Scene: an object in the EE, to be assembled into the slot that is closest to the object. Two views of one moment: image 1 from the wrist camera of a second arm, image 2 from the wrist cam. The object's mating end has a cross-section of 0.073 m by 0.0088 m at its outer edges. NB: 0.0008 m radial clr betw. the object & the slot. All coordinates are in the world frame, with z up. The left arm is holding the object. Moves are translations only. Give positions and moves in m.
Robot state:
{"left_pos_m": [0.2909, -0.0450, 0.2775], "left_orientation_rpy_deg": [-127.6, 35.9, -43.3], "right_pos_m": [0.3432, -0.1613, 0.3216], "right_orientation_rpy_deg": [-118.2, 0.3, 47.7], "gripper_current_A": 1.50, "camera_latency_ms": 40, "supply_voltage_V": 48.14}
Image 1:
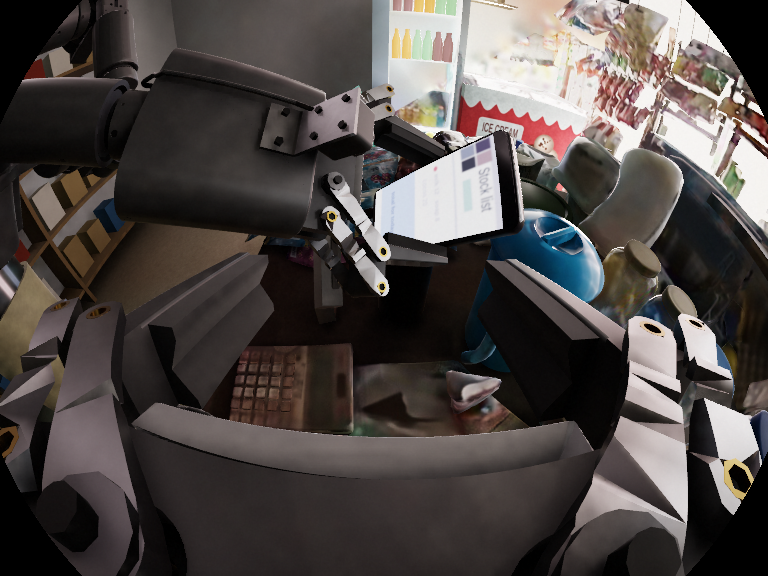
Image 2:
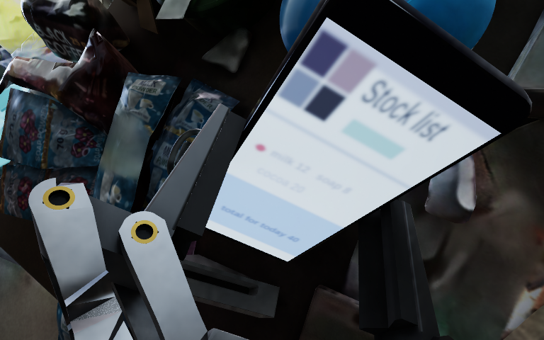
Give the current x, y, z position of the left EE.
[0.2909, -0.0450, 0.2775]
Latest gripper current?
1.50 A
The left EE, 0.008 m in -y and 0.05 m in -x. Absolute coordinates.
[0.2409, -0.0530, 0.2775]
